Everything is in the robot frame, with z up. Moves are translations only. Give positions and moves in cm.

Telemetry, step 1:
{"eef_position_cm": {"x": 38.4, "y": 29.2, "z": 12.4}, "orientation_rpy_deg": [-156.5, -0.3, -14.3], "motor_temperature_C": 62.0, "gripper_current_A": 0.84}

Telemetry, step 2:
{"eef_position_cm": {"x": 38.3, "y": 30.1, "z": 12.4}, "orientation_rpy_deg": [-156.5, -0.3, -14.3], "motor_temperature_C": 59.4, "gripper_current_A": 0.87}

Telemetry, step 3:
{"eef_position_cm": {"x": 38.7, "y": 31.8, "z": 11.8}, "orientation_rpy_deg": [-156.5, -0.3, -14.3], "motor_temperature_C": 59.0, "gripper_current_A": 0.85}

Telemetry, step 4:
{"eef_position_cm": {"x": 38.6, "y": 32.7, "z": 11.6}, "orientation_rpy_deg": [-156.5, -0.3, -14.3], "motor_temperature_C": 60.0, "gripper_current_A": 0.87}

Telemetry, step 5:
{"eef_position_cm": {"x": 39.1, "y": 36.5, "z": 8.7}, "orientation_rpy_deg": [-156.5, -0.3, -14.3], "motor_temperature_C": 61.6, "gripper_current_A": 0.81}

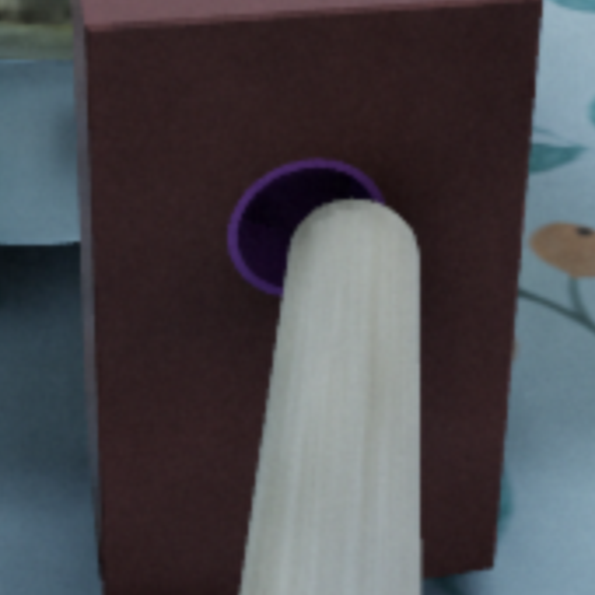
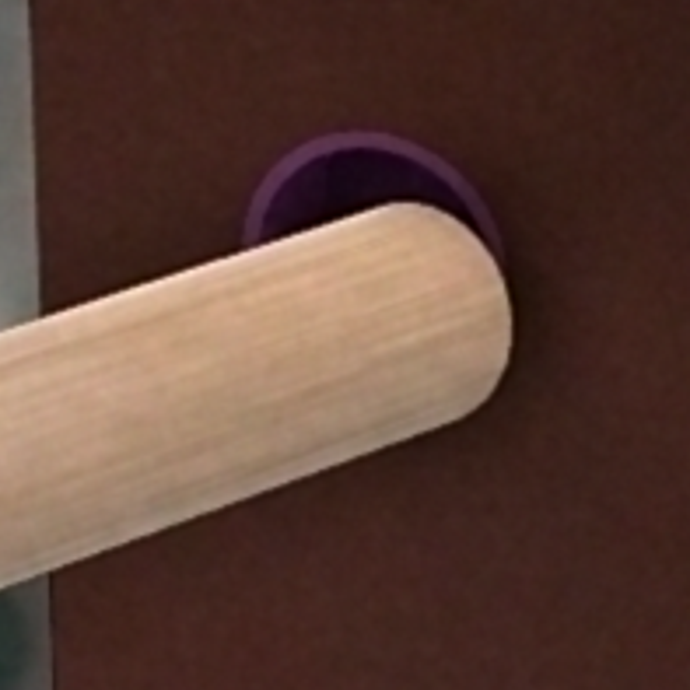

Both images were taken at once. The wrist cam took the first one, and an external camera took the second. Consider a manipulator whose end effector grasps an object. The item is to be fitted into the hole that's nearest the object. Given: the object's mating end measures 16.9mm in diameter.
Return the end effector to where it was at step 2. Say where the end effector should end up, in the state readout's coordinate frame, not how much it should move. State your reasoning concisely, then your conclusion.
Now at {"x": 39.1, "y": 36.5, "z": 8.7}
Move by {"x": -0.8, "y": -6.4, "z": 3.7}
x: 39.1 - 0.8 = 38.3
y: 36.5 - 6.4 = 30.1
z: 8.7 + 3.7 = 12.4
Answer: {"x": 38.3, "y": 30.1, "z": 12.4}
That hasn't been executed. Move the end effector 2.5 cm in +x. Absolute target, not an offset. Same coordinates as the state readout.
{"x": 41.6, "y": 36.5, "z": 8.7}
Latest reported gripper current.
0.81 A
